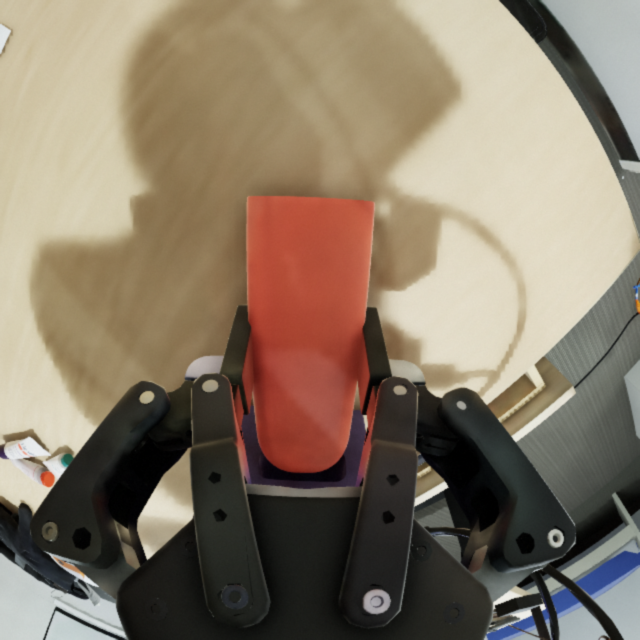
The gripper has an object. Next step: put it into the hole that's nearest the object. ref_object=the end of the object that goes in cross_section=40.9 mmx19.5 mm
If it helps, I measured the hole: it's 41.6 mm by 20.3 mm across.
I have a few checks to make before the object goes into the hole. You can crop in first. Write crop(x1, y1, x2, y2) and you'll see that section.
crop(110, 180, 500, 570)
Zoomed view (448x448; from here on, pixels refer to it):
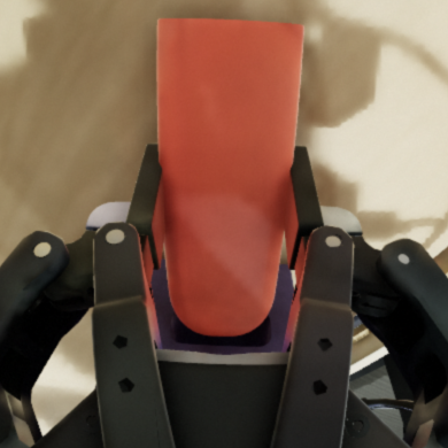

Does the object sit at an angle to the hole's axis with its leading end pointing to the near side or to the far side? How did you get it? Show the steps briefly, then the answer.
If it were straight, the object would be seen about 40° from end-on
It's seen about 47° from end-on
Its back end leans 47 - 40 = 7° to the far side, so its leading end points to the near side
=> near side

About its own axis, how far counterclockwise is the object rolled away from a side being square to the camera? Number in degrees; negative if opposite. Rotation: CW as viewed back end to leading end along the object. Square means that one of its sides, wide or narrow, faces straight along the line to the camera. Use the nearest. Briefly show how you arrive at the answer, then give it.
Across its leading end, its midline runs from (196, 323) to (246, 324)
Square to the camera, that would run from (196, 323) to (246, 325)
So it's rolled about 1° counterclockwise
=> 1

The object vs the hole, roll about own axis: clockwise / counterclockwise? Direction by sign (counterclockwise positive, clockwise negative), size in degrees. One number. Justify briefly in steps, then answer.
Across its leading end, its midline runs from (196, 323) to (246, 324)
Matched to the hole, that would run from (196, 323) to (246, 325)
So it's rolled about 2° counterclockwise
=> 2

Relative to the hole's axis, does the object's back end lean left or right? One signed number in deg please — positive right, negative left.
0
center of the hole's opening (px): (220, 326)
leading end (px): (221, 324)
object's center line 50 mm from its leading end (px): (224, 218)
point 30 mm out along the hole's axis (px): (222, 275)
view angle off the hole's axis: 39 deg
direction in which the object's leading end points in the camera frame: [-0.05, 0.95, 0.32]
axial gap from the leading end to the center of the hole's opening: 1.6 mm
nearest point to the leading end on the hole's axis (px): (220, 324)
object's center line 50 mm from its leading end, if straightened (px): (225, 227)
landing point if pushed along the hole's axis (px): (221, 326)
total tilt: 7 deg
